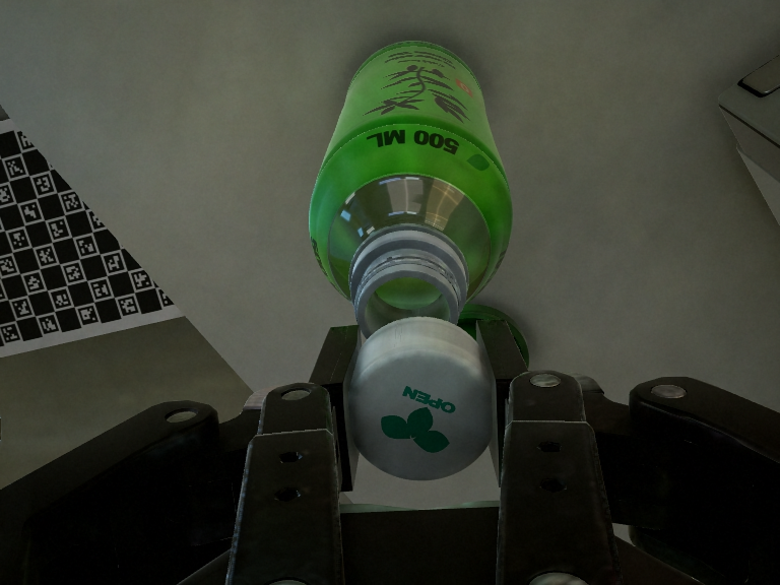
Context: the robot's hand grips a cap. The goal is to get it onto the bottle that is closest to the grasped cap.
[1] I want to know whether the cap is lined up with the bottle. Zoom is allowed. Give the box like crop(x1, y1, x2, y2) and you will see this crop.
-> crop(280, 210, 580, 510)
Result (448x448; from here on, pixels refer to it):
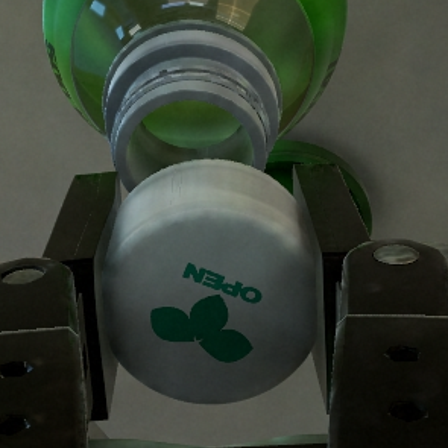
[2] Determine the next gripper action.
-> Swing the cap's tail end 9° away from the camera, pivoting on its leading end. Shift the cap 3.3 mm left. Then push it straight on.
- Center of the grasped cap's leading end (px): (209, 252)
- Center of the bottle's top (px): (190, 157)
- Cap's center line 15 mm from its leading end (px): (210, 303)
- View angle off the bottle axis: 30°
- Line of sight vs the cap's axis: 26°
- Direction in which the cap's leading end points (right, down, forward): [0.04, -0.33, 0.94]
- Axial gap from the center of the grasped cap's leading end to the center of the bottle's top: 26.7 mm
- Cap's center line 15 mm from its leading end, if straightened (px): (209, 318)
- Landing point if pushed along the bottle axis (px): (209, 158)
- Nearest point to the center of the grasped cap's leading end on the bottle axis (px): (187, 251)
